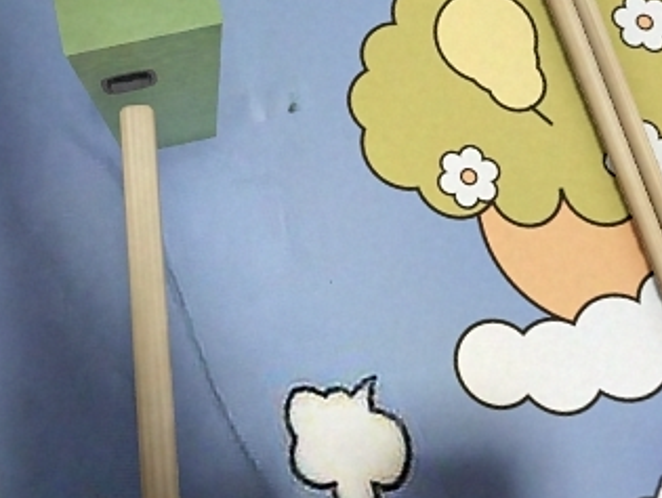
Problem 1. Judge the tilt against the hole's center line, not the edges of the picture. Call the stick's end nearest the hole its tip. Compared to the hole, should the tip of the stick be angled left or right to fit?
Left.
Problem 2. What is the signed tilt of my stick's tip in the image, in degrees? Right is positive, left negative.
8°
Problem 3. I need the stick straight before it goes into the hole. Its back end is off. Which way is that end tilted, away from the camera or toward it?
Away from the camera.
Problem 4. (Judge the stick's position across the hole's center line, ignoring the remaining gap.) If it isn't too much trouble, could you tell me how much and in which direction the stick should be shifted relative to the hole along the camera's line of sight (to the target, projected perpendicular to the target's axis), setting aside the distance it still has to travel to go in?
3.4 mm away from the camera
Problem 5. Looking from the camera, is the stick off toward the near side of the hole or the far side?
Near side
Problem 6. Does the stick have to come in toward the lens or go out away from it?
out
